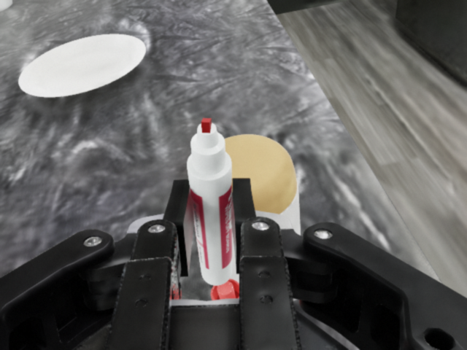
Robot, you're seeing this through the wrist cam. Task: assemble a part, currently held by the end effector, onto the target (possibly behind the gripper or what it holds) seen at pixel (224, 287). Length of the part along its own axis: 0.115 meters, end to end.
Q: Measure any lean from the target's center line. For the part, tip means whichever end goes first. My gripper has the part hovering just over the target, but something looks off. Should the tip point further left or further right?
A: Further right.
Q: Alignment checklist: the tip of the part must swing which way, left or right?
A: right
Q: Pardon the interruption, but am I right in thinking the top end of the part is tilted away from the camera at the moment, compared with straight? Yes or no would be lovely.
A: No
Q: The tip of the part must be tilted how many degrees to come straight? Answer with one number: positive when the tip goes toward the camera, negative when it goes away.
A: +11°
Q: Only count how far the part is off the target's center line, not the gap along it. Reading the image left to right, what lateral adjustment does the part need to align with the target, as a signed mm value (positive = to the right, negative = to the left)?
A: +2.0 mm
